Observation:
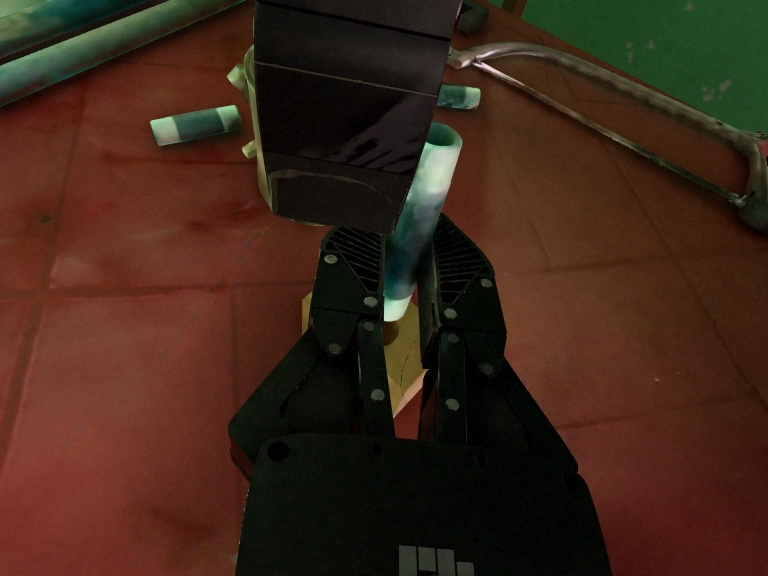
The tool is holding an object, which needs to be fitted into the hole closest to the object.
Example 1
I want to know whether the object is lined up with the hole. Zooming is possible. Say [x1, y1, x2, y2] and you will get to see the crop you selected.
[280, 150, 510, 380]
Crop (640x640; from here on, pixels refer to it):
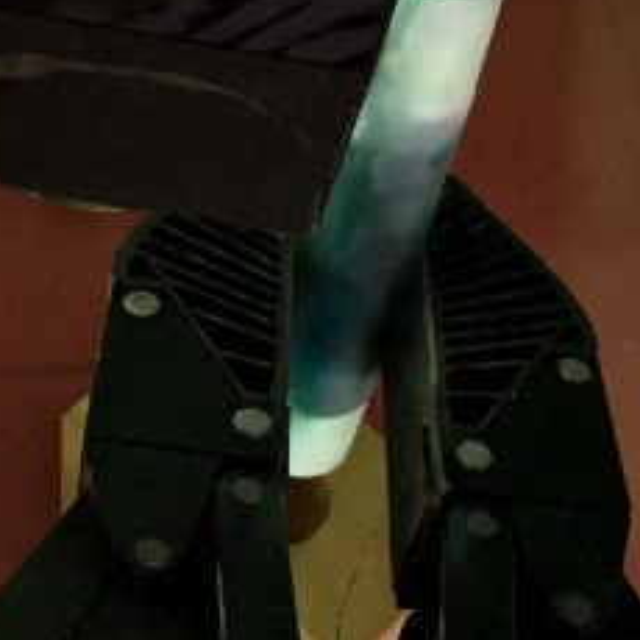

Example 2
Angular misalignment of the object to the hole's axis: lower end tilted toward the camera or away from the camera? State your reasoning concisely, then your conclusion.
If it were straight, the object would be seen about 32° from end-on
It's seen about 42° from end-on
Its top leans 42 - 32 = 10° away from the camera, so its lower end points toward the camera
Answer: toward

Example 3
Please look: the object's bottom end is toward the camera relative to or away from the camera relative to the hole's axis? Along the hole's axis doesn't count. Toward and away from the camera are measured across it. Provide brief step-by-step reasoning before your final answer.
Lower end at (294, 435), hole at (275, 495)
Gap along the axis ≈ 33.7 mm
Pushed straight in, it lands at (267, 522)
Its miss has a component of 28.3 px toward the camera
Scale that way ≈ 4.4 px/mm
Offset = 28.3 / 4.4 = 6.4 mm
Answer: toward

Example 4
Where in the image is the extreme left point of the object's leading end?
(240, 419)

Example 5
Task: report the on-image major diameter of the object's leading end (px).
112

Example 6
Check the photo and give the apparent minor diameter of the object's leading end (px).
83

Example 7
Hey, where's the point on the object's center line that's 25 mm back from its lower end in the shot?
(322, 335)

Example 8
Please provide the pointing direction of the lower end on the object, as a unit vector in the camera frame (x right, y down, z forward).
[-0.18, 0.68, 0.71]

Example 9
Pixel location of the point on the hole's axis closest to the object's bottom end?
(302, 406)
